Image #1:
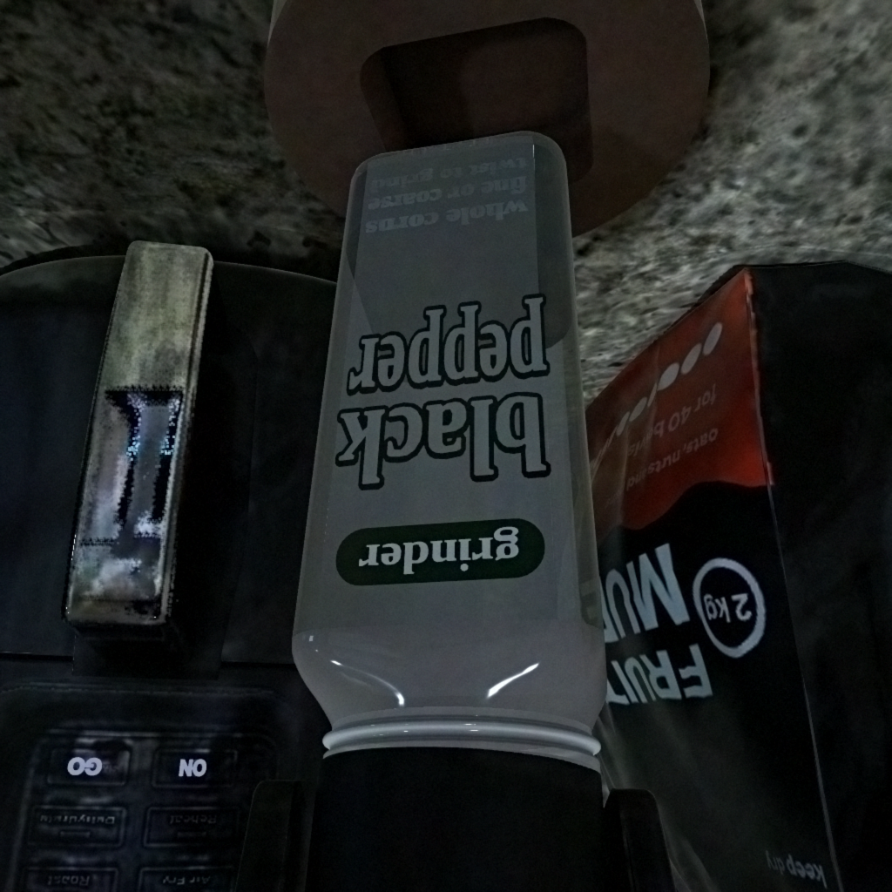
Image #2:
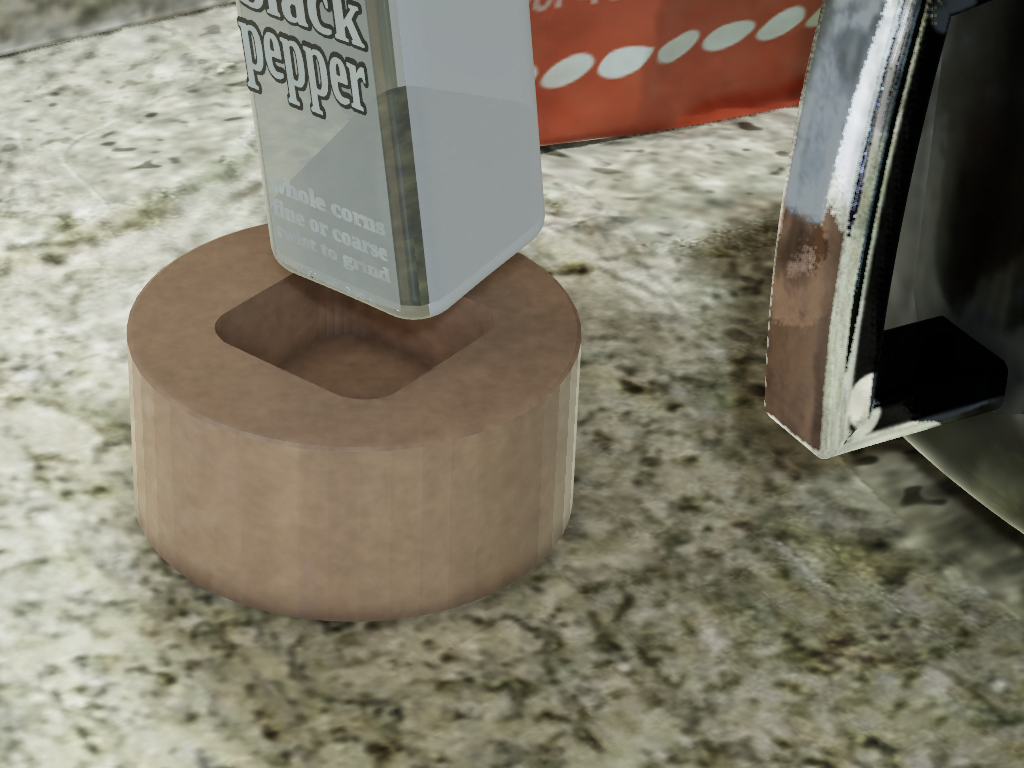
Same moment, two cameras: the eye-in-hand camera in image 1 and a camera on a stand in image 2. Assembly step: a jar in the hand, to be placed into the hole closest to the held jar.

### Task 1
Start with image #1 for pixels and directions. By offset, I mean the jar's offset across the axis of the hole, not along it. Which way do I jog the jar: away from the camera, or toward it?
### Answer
toward
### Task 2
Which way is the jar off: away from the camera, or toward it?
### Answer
away
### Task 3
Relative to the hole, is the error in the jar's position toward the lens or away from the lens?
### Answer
Away from the lens
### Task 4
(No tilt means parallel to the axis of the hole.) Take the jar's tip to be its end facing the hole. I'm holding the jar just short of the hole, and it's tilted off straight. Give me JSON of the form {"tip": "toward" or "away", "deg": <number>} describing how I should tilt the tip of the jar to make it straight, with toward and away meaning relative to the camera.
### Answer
{"tip": "toward", "deg": 8.5}
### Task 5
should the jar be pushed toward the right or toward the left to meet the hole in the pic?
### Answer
toward the right
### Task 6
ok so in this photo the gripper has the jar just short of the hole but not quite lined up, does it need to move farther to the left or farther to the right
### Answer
farther to the right
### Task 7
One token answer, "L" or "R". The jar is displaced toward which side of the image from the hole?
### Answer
L
